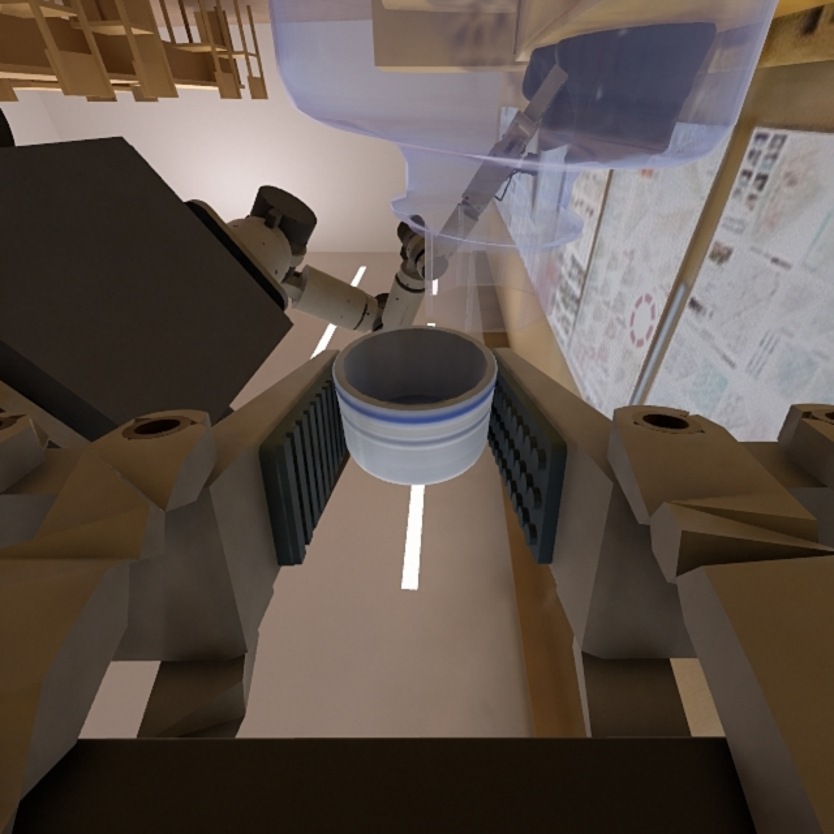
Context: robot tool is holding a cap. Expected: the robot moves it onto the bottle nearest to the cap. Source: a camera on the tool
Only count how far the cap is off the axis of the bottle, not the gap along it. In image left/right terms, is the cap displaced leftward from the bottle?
Yes
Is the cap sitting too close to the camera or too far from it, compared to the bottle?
Too close
